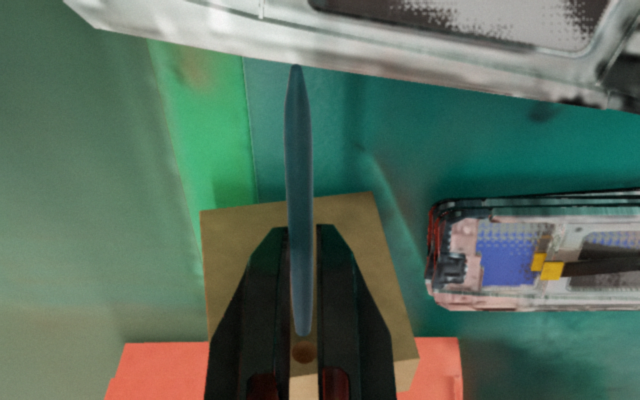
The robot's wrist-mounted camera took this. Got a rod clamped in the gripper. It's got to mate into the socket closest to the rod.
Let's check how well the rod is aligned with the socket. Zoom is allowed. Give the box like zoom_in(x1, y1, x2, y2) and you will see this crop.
zoom_in(240, 270, 360, 390)
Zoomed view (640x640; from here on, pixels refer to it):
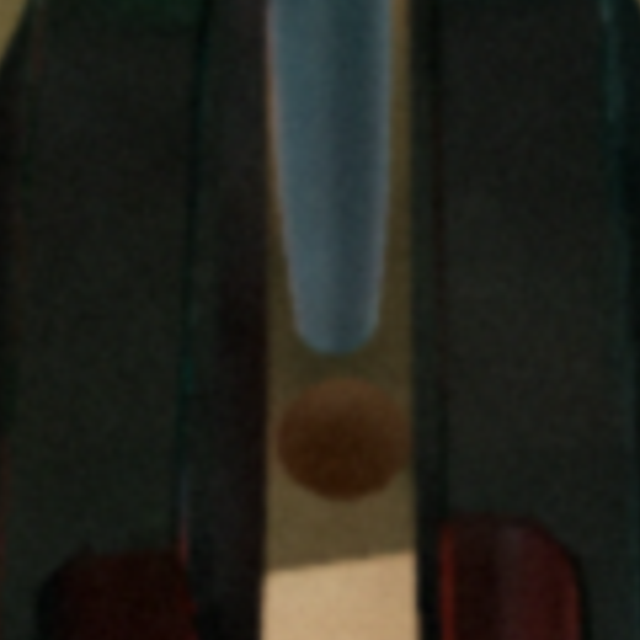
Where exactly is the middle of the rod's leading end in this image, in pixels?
(336, 326)
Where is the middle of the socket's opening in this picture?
(342, 438)
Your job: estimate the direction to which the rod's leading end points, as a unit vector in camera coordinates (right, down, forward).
[-0.01, 0.63, 0.77]
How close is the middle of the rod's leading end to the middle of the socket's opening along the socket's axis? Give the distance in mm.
2.7 mm
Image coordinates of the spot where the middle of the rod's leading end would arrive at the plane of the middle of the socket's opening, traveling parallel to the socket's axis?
(335, 345)
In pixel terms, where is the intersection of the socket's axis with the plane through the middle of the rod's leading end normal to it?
(343, 420)
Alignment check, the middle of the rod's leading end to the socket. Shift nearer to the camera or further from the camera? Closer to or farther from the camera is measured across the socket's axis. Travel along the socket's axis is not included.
Nearer
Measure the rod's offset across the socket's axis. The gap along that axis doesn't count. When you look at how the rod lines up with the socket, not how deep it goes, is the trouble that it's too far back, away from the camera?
Yes
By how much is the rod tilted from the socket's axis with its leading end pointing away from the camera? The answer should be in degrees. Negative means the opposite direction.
-1
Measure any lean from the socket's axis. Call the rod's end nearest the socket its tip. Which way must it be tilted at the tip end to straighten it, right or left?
left
